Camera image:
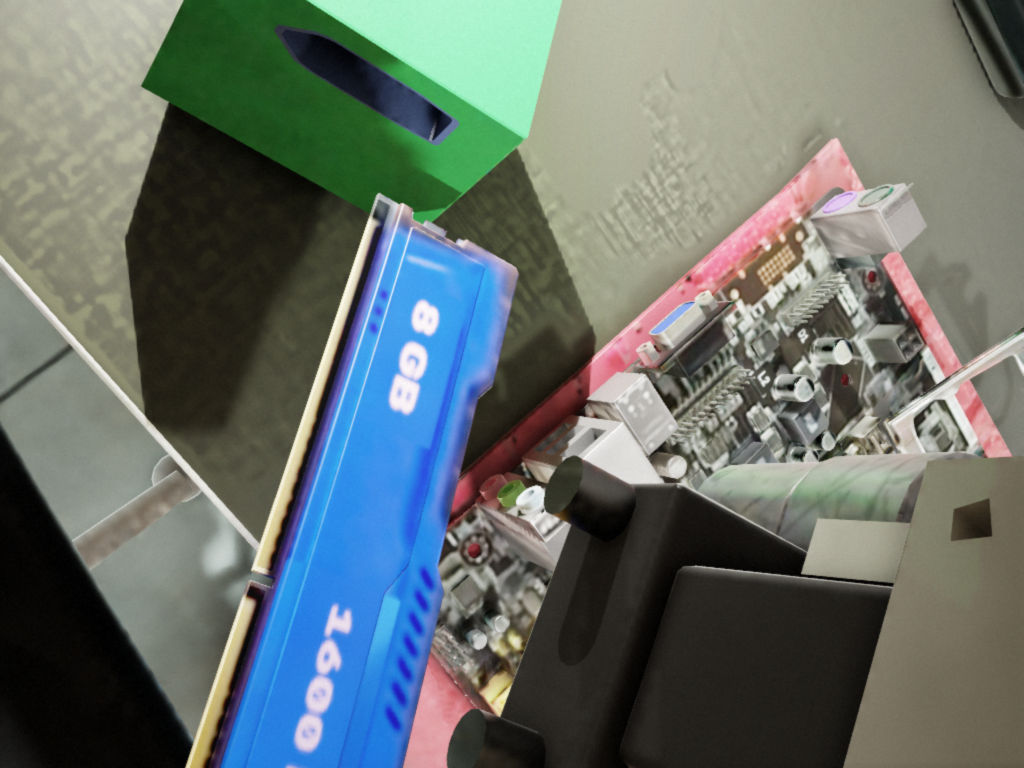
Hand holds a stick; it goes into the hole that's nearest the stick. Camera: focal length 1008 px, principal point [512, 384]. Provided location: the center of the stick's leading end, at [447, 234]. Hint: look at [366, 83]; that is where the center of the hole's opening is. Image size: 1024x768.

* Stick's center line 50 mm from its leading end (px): [384, 453]
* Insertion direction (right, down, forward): [0.19, -0.86, 0.48]
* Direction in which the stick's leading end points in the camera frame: [0.19, -0.86, 0.48]

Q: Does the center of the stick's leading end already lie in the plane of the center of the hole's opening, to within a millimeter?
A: No
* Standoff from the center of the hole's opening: 22 mm
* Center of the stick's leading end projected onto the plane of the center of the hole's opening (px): [470, 151]

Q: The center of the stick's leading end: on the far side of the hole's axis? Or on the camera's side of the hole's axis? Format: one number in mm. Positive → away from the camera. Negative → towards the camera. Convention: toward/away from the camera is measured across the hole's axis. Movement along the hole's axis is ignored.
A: 9

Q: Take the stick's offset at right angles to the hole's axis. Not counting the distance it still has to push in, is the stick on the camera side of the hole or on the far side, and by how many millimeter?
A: On the far side, 9 mm.

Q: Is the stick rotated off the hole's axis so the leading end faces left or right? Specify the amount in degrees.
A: 0°
